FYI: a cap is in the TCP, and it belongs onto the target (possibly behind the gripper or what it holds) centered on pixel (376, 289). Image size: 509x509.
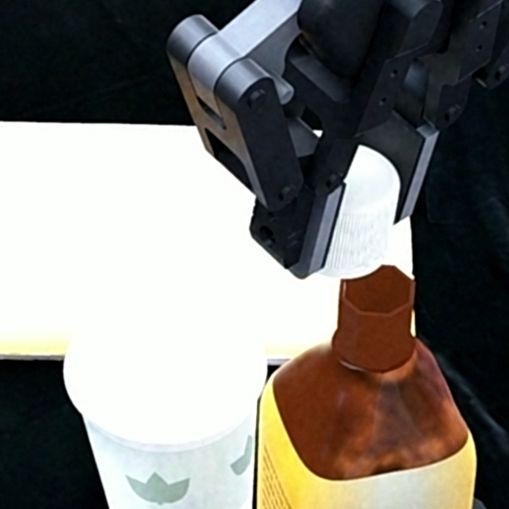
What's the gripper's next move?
Swing the cap's upper end 5 degrees left, pivoting on its lower end. Move the cap 12.1 mm right and 3.0 mm farther from the camera. Then guide it straight on.
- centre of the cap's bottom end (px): [336, 242]
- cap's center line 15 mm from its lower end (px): [343, 203]
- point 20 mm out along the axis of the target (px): [380, 238]
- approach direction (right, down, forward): [-0.05, 0.71, 0.70]
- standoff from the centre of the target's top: 20.3 mm
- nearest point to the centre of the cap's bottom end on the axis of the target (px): [380, 237]
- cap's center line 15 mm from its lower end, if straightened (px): [338, 202]
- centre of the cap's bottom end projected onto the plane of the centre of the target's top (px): [334, 294]
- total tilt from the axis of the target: 5 degrees
